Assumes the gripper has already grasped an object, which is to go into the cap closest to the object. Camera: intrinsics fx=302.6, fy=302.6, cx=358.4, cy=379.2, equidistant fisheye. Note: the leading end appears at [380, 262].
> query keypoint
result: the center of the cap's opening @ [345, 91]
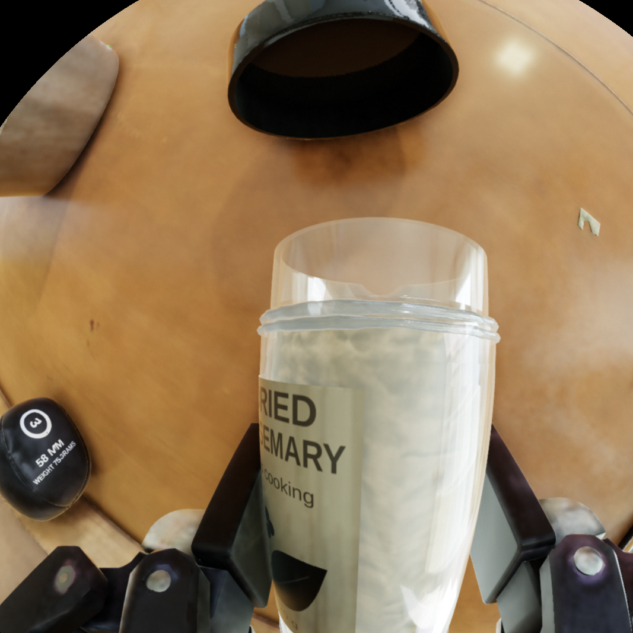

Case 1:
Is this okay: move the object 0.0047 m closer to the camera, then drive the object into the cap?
No. Tilt the object's back end 10 deg right and 15 deg farther from the camera, pivoting on its leading end. Then make that move, and push it straight in.
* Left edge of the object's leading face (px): [281, 265]
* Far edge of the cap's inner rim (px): [354, 134]
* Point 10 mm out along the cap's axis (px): [353, 130]
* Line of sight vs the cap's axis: 54 deg
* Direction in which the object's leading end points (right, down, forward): [0.03, -1.00, -0.08]
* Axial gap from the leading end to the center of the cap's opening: 0.0365 m
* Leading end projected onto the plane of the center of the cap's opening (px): [350, 102]
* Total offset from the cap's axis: 0.0048 m
